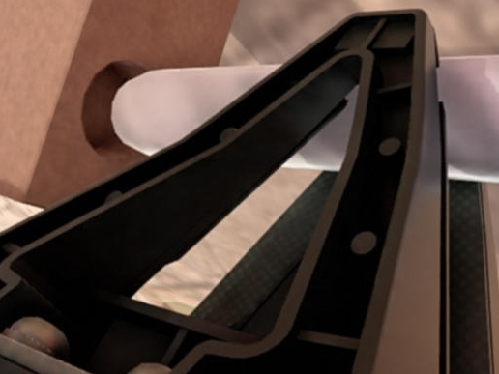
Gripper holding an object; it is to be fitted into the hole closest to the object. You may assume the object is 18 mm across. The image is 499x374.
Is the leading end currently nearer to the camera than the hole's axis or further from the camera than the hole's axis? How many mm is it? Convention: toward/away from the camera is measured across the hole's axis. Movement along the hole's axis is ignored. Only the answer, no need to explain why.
nearer, 0.5 mm
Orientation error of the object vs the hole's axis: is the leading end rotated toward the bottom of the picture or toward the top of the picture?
down
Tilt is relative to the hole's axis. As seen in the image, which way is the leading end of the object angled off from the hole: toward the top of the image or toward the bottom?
bottom
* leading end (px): (136, 113)
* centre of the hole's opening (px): (121, 110)
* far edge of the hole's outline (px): (156, 117)
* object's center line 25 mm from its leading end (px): (229, 114)
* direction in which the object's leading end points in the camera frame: [-0.75, -0.03, 0.66]
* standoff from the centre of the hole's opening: 5.4 mm
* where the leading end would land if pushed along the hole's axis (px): (119, 110)
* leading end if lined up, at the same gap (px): (138, 113)
